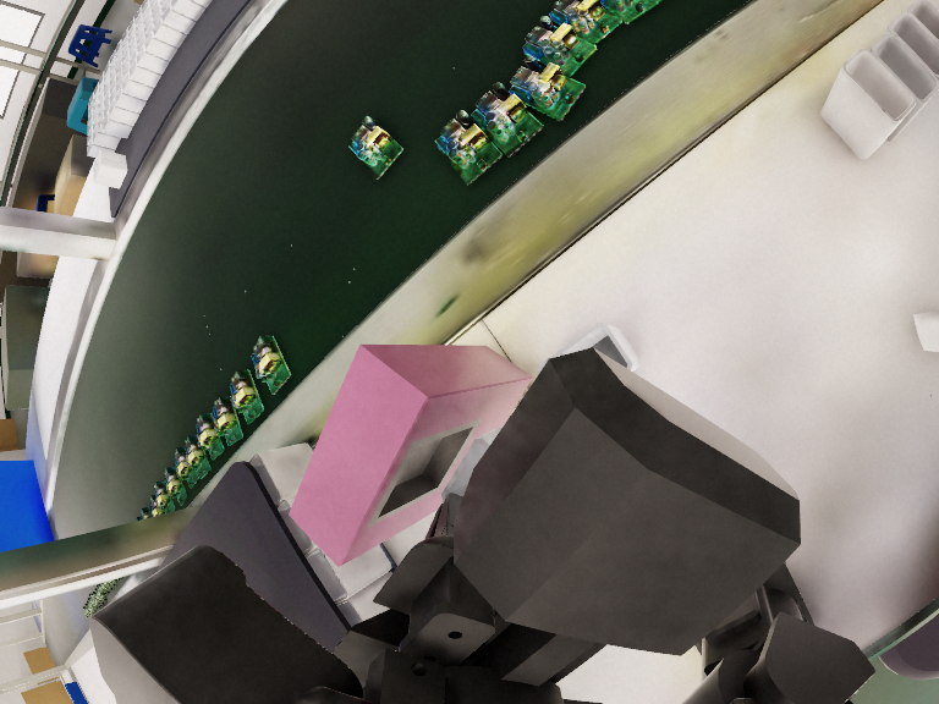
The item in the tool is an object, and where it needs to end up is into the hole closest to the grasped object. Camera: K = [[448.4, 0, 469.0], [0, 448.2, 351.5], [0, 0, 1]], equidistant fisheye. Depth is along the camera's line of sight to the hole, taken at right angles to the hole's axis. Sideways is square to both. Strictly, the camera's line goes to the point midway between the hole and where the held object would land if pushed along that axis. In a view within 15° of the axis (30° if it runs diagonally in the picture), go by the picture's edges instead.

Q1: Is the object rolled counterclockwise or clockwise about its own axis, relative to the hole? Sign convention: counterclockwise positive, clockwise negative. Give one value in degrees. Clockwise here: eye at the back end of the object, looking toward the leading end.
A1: 10

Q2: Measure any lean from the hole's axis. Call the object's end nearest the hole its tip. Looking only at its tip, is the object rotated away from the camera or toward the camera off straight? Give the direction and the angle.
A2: Away from the camera, 2°

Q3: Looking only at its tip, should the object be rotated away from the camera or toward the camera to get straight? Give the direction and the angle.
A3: Toward the camera, 2°

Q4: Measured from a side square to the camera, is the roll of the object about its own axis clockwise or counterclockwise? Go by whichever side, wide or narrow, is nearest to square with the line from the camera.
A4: Counterclockwise

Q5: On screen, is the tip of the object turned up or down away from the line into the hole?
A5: up

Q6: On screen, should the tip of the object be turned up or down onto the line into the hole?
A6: down

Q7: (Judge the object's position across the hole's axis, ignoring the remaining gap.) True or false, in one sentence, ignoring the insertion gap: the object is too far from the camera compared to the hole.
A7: True, it is too far from the camera.

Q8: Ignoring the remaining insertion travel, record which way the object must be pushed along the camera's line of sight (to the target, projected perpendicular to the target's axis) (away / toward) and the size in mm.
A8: Toward, 3.8 mm
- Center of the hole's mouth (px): [428, 470]
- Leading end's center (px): [490, 450]
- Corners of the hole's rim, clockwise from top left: [416, 447], [473, 426], [438, 486], [377, 518]
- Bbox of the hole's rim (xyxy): [377, 426, 473, 518]
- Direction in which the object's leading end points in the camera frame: [-0.71, -0.58, 0.41]
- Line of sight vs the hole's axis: 73°
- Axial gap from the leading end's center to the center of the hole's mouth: 14.8 mm
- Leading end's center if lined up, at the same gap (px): [455, 491]
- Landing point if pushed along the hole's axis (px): [463, 430]
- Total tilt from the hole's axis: 5°
